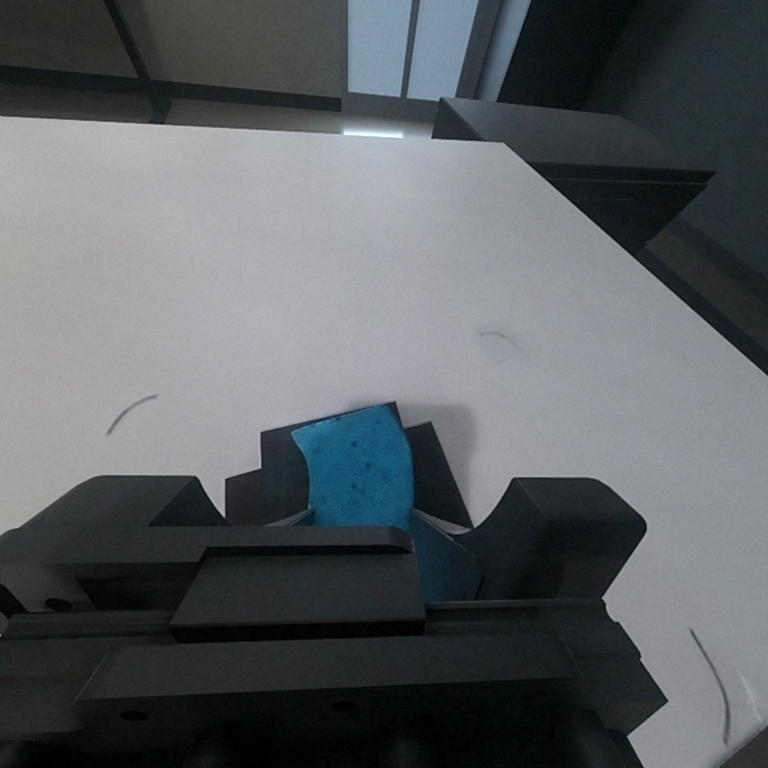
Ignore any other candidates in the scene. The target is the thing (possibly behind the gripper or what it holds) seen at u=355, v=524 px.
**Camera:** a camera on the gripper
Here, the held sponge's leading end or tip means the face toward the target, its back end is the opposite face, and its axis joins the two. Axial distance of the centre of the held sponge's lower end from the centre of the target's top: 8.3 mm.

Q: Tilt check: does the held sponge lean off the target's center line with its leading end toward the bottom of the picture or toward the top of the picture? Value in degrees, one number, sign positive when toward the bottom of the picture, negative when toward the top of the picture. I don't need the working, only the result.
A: 1

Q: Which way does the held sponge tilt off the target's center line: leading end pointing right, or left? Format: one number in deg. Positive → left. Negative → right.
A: -1

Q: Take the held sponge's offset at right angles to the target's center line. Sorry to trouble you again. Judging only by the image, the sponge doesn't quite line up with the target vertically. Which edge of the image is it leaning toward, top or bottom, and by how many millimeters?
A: Top, 10.3 mm

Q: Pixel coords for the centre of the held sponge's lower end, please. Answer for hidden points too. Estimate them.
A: (360, 505)

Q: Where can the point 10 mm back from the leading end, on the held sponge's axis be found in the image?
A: (361, 503)

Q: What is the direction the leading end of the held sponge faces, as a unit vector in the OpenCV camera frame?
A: [-0.10, 0.51, 0.85]

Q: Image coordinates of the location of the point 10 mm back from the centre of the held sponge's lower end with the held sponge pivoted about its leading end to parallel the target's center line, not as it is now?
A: (361, 503)

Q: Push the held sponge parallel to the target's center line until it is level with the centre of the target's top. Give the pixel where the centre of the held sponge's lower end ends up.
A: (360, 506)

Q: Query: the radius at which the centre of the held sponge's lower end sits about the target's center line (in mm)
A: 10.6
